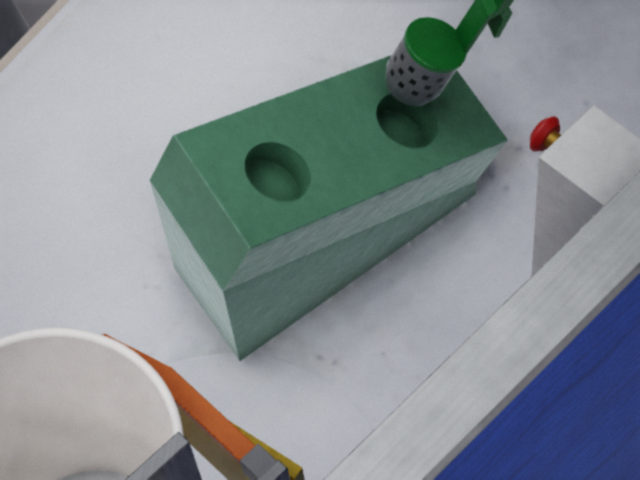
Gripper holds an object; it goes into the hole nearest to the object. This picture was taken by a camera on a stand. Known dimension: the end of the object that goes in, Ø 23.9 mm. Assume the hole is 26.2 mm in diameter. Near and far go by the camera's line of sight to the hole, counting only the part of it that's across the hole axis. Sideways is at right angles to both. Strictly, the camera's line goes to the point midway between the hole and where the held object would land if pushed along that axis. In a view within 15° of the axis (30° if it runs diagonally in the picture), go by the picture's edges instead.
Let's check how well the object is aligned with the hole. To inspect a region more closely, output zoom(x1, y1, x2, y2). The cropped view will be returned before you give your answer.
zoom(280, 0, 510, 230)
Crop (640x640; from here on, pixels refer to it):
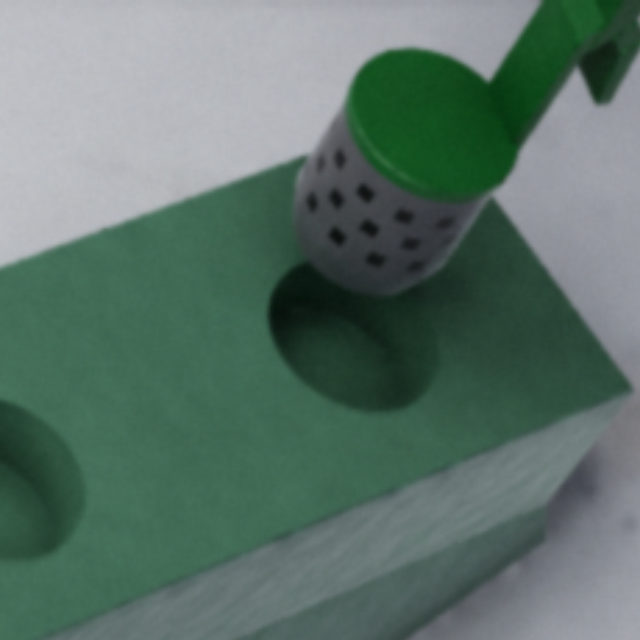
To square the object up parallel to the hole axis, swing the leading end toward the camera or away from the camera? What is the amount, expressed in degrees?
0°
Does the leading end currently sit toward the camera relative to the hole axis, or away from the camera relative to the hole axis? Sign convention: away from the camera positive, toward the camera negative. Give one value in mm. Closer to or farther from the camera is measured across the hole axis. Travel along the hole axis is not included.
5.8
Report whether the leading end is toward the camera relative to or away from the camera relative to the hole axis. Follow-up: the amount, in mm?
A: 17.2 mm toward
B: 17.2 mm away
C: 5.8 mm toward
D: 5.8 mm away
D
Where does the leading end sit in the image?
x=358, y=238
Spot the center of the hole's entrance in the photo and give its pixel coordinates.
x=354, y=334
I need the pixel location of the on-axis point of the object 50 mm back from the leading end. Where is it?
x=502, y=17
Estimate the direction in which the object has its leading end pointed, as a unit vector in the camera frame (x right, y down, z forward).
[-0.34, 0.52, 0.78]
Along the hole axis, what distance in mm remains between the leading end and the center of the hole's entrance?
10.7 mm
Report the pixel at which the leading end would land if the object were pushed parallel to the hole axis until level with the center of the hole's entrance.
x=329, y=281
